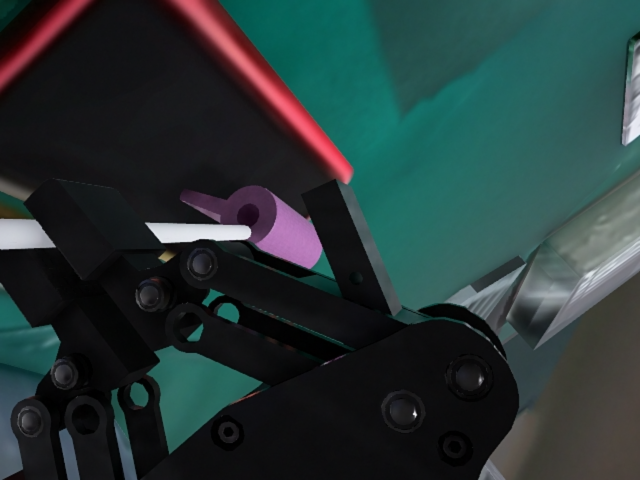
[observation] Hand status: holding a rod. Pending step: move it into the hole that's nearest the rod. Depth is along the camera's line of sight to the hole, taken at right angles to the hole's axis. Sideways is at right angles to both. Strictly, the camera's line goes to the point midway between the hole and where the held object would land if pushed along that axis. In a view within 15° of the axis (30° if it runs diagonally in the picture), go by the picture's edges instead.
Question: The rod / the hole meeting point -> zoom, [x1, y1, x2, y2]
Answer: [180, 170, 280, 270]
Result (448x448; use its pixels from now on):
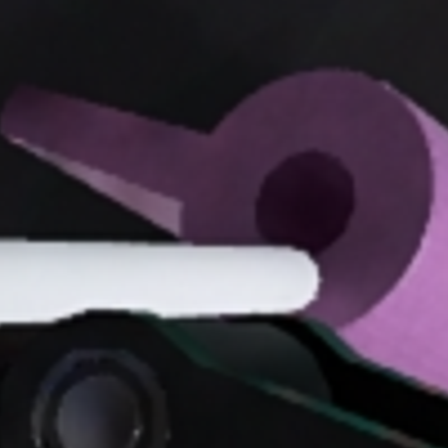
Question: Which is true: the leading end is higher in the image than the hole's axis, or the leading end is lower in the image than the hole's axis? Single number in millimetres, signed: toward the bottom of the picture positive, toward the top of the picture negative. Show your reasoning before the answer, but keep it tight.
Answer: Leading end at (291, 280), hole at (304, 204)
Gap along the axis ≈ 1.6 mm
Pushed straight in, it lands at (302, 286)
Its miss has a component of 70.9 px toward the bottom of the picture
Scale that way ≈ 13.23 px/mm
Offset = 70.9 / 13.23 = 5.4 mm
Answer: 5.4
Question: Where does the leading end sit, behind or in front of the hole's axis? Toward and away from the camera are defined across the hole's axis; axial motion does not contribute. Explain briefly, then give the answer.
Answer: Leading end at (291, 280), hole at (304, 204)
Gap along the axis ≈ 1.6 mm
Pushed straight in, it lands at (302, 286)
Its miss has a component of 41.4 px toward the viewer
Scale that way ≈ 11.08 px/mm
Offset = 41.4 / 11.08 = 3.7 mm
Answer: In front
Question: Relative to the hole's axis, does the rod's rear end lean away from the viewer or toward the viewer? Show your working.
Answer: Leading end at (291, 280)
30 mm back along its center line: (142, 281)
If it were straight, that would be at (73, 150)
The difference has a component of 111.8 px toward the viewer
At about 12.47 px/mm, that's 111.8 / 12.47 = 9.0 mm
Its rear end leans asin(9.0 / 30) = 17° that way, so its leading end points away from the viewer
Answer: Toward
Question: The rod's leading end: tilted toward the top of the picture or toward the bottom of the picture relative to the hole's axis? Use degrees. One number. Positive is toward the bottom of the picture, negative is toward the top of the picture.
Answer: -9
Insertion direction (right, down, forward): [0.37, 0.27, 0.89]
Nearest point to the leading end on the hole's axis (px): (294, 197)
